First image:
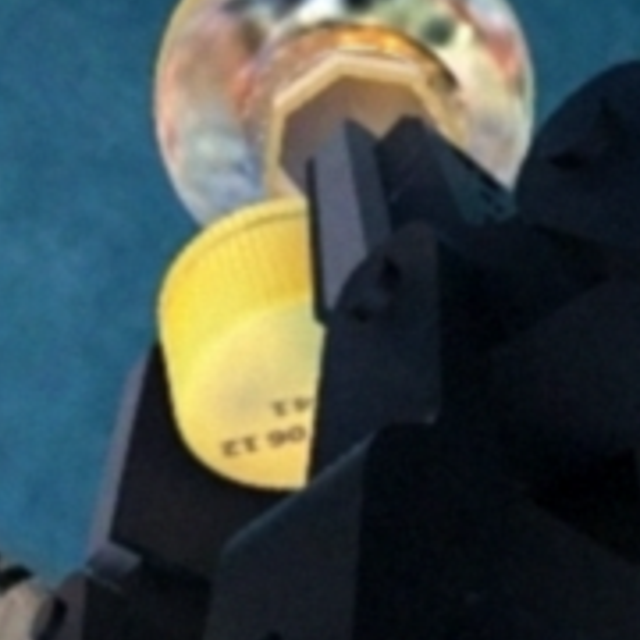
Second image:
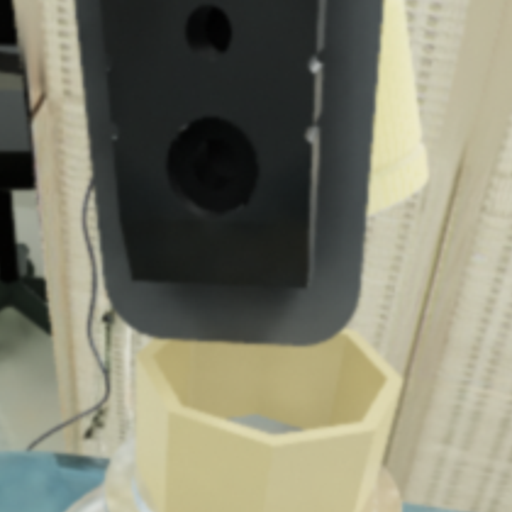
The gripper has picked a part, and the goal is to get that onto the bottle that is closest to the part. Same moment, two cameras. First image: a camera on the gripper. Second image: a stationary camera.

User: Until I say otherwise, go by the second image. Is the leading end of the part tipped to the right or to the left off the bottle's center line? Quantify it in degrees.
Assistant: Right, 21°

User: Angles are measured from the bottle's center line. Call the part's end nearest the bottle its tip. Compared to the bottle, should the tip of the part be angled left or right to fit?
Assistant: Left.

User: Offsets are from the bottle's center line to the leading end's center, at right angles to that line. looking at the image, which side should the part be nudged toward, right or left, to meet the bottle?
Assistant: right

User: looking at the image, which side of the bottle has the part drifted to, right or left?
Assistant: left

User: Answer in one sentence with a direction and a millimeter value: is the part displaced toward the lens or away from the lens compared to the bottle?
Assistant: It is displaced 18.1 mm away from the lens.

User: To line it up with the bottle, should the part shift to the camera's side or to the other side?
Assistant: the camera's side

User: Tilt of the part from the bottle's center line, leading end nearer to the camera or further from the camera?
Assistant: Nearer

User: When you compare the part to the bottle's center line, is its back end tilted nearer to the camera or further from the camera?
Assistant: Further
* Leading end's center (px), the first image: [287, 304]
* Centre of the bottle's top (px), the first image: [364, 163]
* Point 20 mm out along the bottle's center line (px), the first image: [376, 205]
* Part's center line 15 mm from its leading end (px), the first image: [314, 393]
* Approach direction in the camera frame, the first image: [-0.01, -0.38, 0.93]
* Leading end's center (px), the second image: [279, 214]
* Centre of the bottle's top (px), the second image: [271, 367]
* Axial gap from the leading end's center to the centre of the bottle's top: 7.6 mm
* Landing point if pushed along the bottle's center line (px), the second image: [270, 284]
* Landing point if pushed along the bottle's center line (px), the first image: [288, 282]
